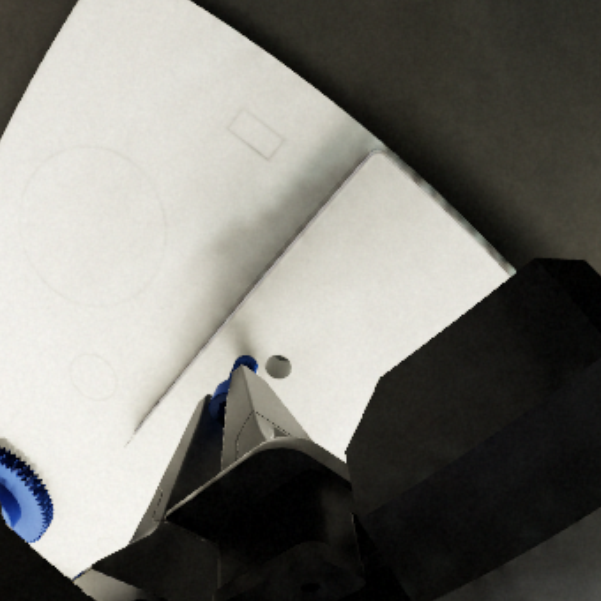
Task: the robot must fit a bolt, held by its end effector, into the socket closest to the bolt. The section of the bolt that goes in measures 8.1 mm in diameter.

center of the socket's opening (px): x=278, y=367
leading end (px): x=246, y=365
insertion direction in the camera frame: [0.22, -0.48, 0.85]
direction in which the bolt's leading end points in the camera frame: [0.18, -0.51, 0.84]
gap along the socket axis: 2.0 mm
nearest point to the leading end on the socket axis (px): x=277, y=369
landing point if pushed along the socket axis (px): x=247, y=362
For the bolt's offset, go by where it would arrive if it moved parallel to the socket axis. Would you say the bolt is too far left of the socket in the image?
Yes
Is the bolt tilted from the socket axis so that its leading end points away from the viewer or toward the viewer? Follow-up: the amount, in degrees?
Unclear from this view: somewhere between 27 deg toward and 10 deg away. I'd look again from closer, or from another side.
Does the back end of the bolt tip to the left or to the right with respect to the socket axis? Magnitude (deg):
Hard to tell from this view: probably between 28 deg left and 9 deg right. I'd look again from closer, or from another side.
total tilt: 3 deg
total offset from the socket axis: 10.6 mm
